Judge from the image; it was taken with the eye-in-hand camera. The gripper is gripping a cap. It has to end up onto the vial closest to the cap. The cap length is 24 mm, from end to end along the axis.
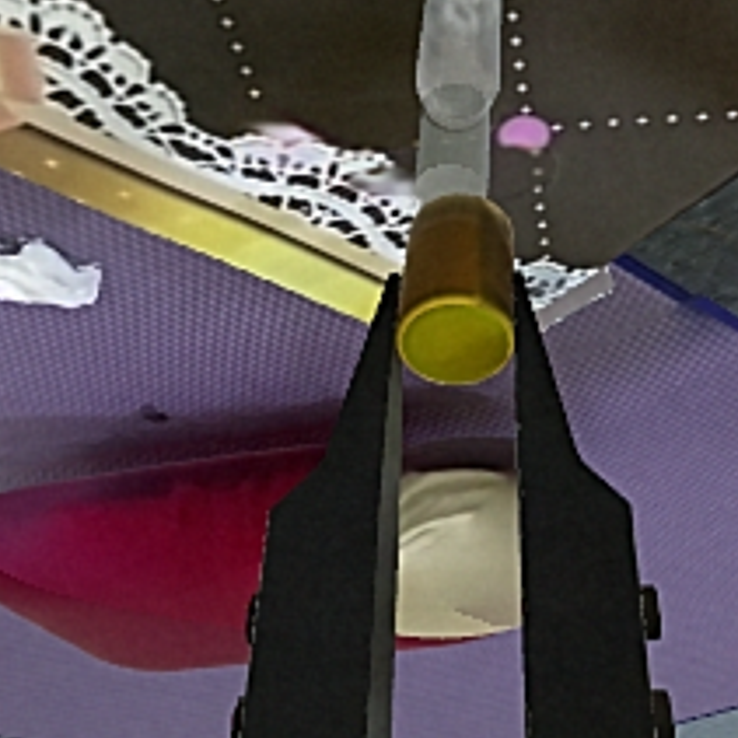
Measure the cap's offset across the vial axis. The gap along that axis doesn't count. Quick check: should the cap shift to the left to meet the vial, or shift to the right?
It should shift to the left.

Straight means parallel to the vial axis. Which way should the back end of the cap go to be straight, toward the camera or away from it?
Away from the camera, by 12°.
